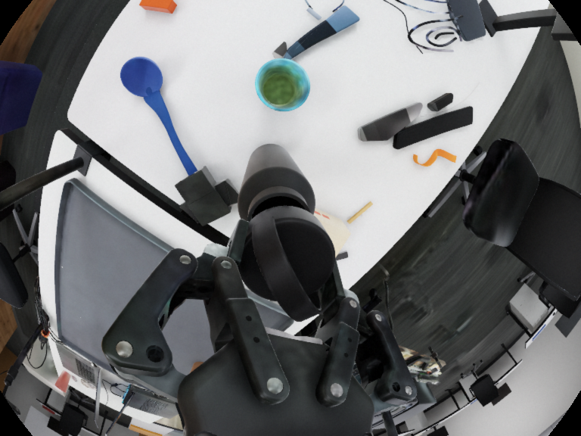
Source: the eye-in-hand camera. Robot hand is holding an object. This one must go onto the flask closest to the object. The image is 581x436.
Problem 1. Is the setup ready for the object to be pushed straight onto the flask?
No. Swing the object's tail end 3° farther from the camera, pivoting on its leading end. Move the object 2.6 mm closer to the camera. Then push it straight on.
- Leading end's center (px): (284, 247)
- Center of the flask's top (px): (279, 223)
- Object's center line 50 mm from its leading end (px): (293, 295)
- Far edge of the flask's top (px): (284, 250)
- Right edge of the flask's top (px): (312, 218)
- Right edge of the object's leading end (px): (326, 239)
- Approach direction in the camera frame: [-0.12, -0.42, 0.90]
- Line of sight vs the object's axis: 29°
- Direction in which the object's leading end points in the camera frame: [-0.12, -0.37, 0.92]
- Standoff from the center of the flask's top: 31.0 mm
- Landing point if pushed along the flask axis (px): (280, 226)
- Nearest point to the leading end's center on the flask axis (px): (283, 244)
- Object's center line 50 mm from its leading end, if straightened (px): (293, 299)
